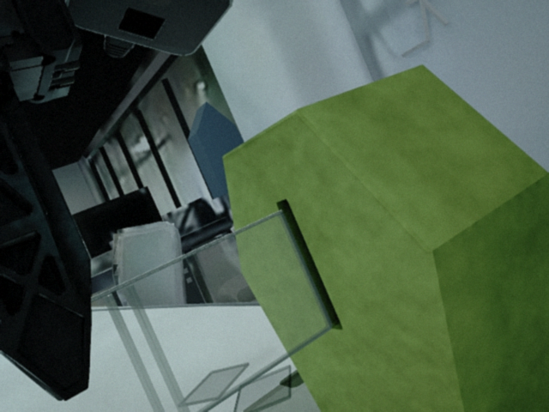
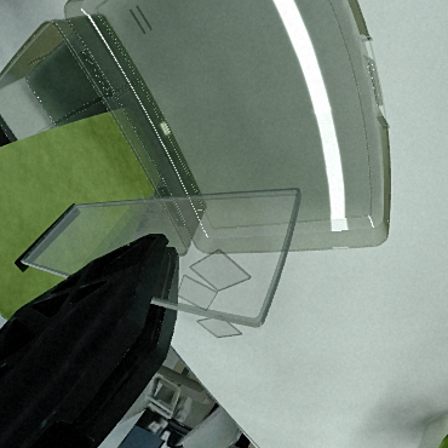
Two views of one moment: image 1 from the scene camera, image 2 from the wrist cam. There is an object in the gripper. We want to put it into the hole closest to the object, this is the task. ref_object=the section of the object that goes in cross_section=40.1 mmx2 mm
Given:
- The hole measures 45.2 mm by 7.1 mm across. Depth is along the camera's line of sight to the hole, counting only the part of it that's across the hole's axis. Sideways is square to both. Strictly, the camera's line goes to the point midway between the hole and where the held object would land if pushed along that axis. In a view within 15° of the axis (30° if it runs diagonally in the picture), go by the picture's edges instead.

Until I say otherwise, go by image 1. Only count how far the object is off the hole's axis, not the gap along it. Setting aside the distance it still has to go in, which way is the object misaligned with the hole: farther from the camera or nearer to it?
Nearer
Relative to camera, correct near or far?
Far
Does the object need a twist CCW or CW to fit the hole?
It needs a 2° twist CW.
